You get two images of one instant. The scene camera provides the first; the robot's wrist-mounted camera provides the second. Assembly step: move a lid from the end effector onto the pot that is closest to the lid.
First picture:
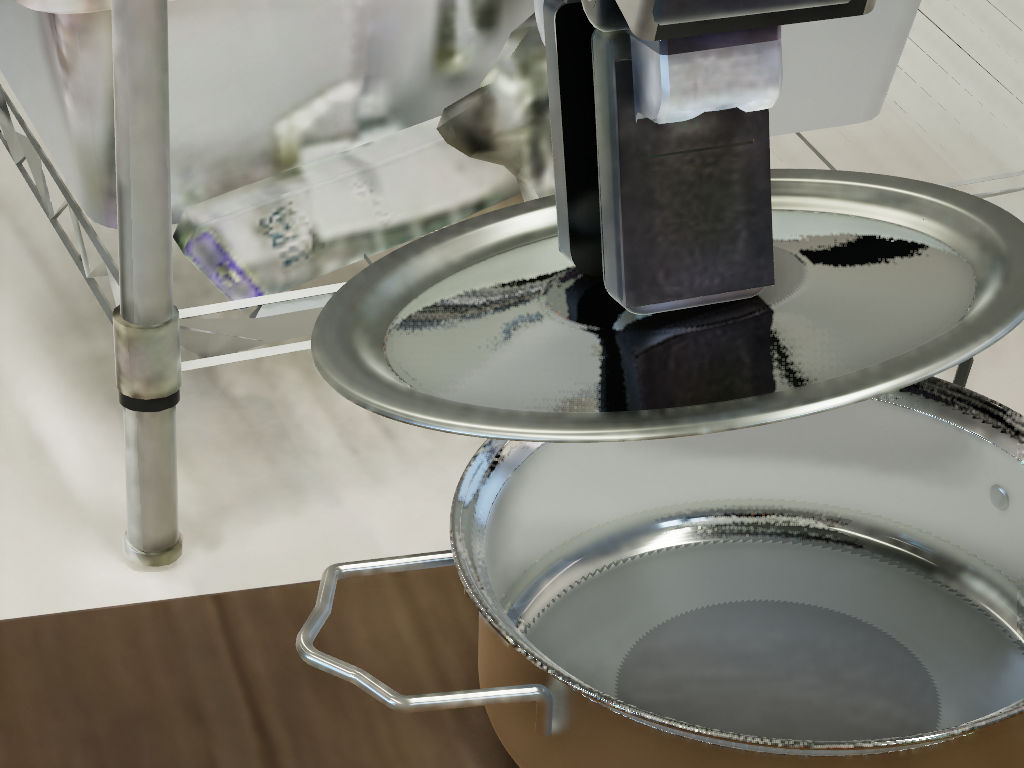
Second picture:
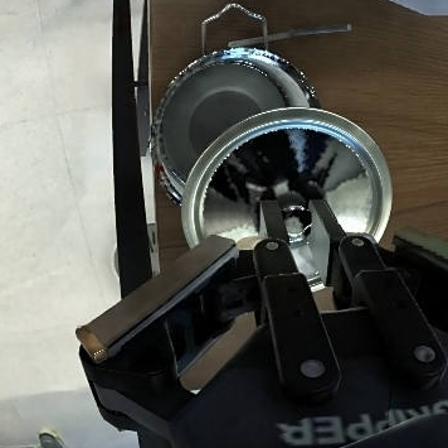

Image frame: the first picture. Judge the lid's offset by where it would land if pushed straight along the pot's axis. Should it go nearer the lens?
No

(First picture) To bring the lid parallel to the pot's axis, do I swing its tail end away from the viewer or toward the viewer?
toward

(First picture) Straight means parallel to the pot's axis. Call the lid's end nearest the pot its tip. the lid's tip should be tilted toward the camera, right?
no

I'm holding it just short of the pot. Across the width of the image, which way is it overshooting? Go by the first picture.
To the left.

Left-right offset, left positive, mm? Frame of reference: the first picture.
18.3 mm

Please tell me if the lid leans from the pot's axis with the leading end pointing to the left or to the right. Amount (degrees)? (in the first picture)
right, 10°

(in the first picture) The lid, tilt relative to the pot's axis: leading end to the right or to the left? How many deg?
right, 10°
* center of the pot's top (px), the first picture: (792, 530)
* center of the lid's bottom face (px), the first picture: (678, 312)
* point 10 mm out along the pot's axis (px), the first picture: (798, 473)
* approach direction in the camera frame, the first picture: [-0.03, 0.84, 0.54]
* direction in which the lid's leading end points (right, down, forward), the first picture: [0.13, 0.93, 0.36]
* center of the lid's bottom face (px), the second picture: (290, 211)
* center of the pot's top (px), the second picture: (242, 141)
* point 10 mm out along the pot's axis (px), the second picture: (248, 145)
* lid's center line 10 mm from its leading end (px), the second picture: (293, 223)
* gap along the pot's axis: 45.3 mm
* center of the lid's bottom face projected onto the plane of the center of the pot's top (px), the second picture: (257, 180)
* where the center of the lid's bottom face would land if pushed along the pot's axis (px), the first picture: (659, 586)

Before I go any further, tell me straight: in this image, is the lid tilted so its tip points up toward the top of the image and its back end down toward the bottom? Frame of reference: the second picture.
Yes

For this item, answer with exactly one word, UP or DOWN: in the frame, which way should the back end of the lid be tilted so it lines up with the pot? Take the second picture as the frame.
UP
